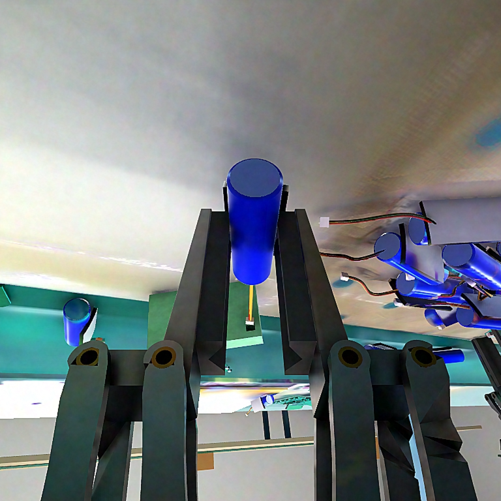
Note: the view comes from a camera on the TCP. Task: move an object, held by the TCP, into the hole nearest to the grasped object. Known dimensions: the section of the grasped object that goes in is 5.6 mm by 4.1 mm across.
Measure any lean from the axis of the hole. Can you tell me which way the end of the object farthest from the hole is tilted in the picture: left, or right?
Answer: Right
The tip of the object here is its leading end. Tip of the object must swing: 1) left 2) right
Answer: 2
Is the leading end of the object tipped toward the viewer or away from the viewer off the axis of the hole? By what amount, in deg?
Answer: 3° away
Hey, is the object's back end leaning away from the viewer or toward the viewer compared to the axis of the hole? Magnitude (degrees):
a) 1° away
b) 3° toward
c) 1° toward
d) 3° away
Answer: b
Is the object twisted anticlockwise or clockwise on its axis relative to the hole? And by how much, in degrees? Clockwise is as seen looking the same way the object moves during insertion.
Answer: Hard to tell from this view: somewhere between 22° clockwise and 9° anticlockwise. I'd look again from closer, or from another side.
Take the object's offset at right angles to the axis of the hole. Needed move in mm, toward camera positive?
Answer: 2.9 mm
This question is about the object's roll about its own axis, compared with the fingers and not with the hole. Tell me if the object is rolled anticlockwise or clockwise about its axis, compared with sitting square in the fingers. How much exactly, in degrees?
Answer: Unclear from this view: somewhere between 16° clockwise and 15° anticlockwise. A closer look or another angle would help.
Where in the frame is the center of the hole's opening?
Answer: (250, 327)
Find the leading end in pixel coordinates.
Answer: (249, 322)
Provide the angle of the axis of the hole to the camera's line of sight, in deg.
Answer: 20
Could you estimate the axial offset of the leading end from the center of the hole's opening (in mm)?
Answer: 2.4
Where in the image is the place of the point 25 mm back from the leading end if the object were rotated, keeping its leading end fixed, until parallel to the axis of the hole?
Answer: (245, 308)
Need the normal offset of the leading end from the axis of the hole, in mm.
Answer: 3.0
